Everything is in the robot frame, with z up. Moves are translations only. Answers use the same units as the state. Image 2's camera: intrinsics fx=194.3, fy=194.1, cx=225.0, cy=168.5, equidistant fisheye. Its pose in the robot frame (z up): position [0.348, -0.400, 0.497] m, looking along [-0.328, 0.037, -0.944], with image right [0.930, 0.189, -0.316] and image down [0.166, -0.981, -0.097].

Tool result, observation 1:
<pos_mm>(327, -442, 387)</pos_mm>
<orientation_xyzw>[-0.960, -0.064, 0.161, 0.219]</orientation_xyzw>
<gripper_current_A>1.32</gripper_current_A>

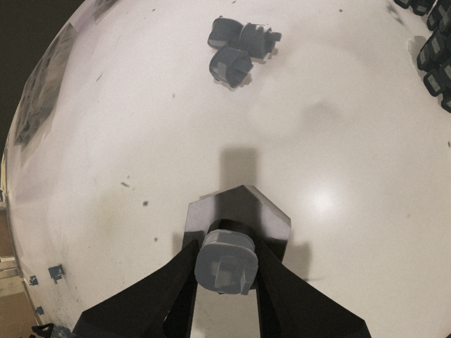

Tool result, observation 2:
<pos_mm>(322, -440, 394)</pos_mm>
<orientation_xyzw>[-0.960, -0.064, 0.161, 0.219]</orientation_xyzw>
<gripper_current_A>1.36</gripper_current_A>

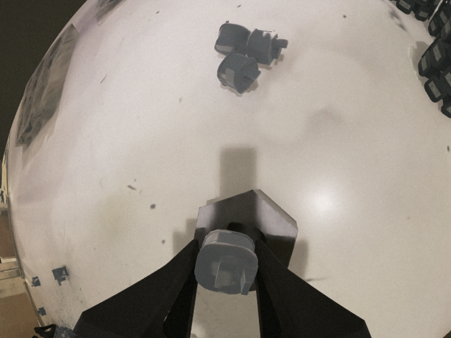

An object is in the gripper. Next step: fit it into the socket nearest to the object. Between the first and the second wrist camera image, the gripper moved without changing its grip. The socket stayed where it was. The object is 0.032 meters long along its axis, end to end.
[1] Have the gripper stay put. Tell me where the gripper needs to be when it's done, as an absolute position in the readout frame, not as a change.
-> (322, -440, 394)
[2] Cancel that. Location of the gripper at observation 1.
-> (327, -442, 387)
